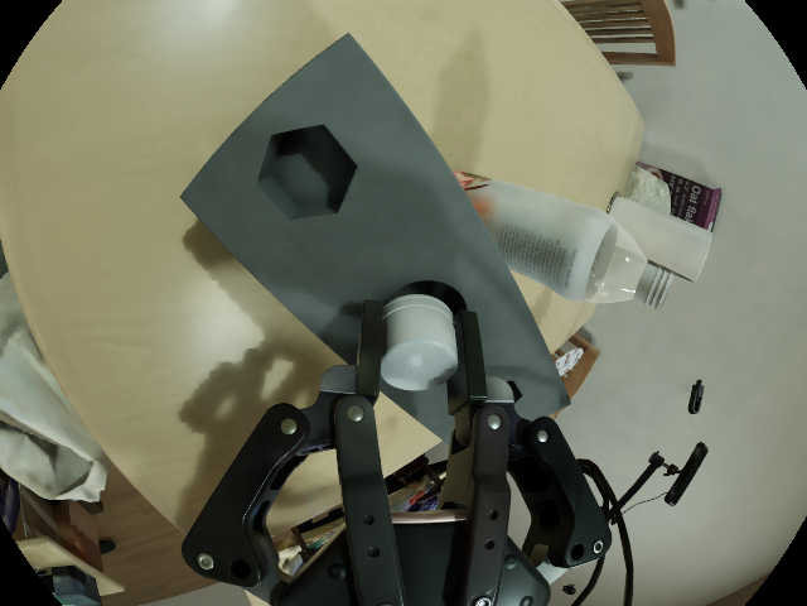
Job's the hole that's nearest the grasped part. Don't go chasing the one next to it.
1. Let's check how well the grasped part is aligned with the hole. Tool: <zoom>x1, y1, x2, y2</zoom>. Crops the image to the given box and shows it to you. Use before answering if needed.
<zoom>320, 190, 540, 410</zoom>
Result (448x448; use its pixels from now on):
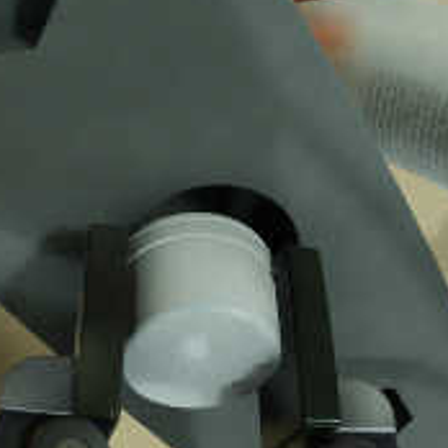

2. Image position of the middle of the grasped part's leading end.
(191, 274)

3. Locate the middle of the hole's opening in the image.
(214, 259)

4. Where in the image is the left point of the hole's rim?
(127, 270)

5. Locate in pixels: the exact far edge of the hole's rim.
(220, 322)

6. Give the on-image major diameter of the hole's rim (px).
175 px

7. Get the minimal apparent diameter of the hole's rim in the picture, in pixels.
137 px

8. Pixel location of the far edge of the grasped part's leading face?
(199, 327)

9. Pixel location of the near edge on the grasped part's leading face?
(183, 212)

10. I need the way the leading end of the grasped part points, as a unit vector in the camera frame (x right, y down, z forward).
[-0.04, -0.64, 0.77]

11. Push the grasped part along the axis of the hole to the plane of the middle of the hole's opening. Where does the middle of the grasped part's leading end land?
(190, 264)

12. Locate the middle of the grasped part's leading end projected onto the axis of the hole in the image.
(215, 269)

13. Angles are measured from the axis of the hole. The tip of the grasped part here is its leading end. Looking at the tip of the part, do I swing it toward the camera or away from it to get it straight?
Away

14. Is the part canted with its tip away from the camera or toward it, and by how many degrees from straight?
Tip toward the camera, 5°

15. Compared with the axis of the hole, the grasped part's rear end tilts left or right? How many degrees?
0°
